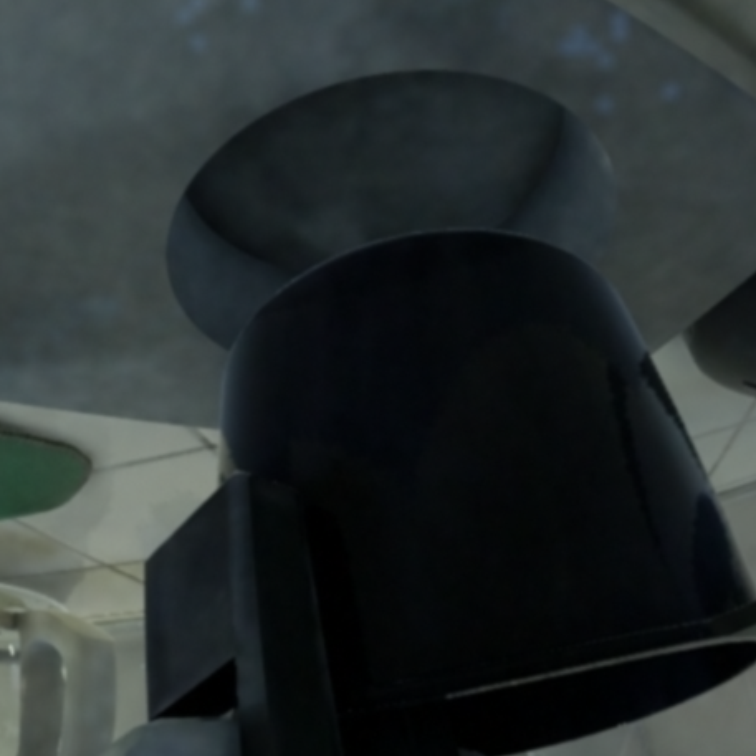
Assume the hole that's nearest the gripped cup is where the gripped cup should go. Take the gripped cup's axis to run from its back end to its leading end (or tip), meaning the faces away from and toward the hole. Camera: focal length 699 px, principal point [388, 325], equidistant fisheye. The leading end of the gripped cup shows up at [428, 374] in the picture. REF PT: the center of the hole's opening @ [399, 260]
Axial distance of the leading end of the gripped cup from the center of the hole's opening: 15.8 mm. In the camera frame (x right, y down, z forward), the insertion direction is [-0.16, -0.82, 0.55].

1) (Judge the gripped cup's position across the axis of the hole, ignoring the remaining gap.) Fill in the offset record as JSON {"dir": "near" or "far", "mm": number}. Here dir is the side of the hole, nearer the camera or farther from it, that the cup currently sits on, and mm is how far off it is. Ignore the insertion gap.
{"dir": "far", "mm": 12.7}

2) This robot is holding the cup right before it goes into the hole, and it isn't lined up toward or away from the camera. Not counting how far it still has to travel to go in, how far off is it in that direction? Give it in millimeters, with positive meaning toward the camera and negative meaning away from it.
-12.7 mm

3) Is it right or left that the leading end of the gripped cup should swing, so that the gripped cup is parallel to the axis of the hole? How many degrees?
0.5° left

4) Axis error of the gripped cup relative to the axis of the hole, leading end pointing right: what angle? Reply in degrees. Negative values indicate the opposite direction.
0.5

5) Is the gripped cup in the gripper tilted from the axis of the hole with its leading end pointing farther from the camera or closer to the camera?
farther

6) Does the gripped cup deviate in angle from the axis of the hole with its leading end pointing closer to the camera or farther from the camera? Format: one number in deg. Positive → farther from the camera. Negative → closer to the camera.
7.7

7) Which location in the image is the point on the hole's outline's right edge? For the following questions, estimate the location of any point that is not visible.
[616, 214]

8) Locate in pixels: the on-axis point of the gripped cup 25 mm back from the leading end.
[455, 502]

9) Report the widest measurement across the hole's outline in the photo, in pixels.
456

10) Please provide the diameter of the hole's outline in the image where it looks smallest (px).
299

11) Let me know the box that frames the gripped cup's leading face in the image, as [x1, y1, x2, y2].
[230, 221, 616, 474]

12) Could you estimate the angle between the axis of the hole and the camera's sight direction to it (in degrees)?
51.3

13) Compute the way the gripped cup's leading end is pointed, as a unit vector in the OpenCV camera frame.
[-0.13, -0.74, 0.66]

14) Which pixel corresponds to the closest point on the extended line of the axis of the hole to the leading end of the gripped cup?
[416, 337]

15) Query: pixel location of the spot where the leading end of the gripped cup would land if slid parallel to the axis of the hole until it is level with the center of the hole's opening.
[412, 301]
